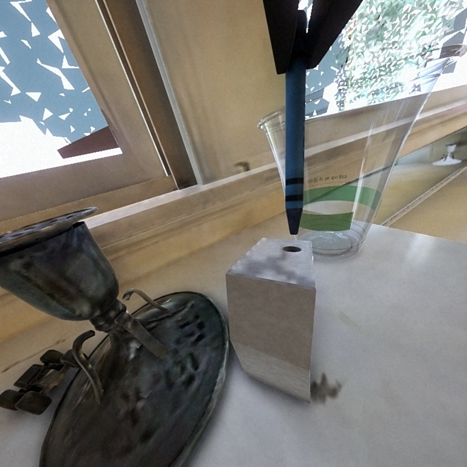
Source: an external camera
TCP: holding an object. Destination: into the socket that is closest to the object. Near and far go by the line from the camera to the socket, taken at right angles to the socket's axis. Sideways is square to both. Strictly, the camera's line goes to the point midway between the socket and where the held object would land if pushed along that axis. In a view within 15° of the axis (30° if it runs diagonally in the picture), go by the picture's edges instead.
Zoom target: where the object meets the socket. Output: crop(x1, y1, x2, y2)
crop(240, 160, 350, 270)
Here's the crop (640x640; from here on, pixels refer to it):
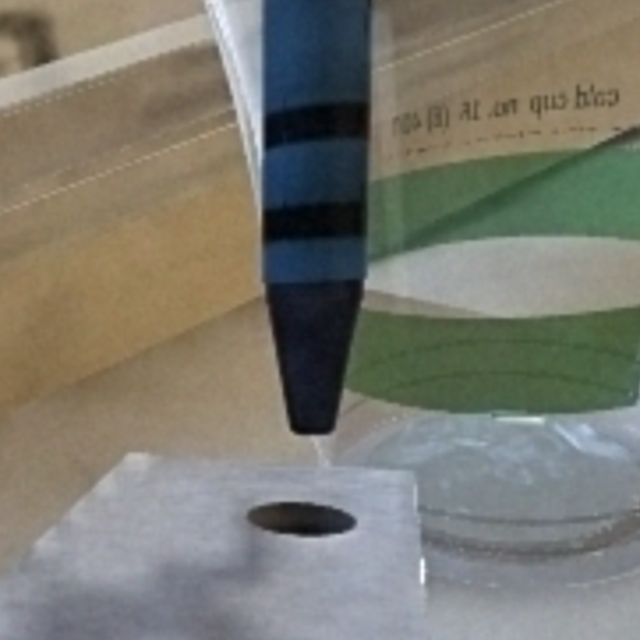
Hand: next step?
Tilt the object's rear end 4° towards the camera, pivoting on its leading end. Shift the object 0.7 mm left and 0.8 mm towards the camera. Then guide it straight in.
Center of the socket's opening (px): [300, 518]
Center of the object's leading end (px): [312, 433]
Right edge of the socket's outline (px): [357, 522]
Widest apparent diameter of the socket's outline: 112 px
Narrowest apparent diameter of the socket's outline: 33 px
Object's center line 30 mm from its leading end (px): [316, 52]
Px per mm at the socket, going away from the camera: 3.8
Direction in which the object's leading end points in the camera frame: [0.05, 0.99, 0.15]
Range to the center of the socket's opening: 7.9 cm
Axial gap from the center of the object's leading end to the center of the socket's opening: 7.2 mm
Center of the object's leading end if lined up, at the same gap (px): [303, 435]
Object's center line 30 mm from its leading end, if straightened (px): [327, 45]
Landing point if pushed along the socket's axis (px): [308, 516]
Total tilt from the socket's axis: 4°
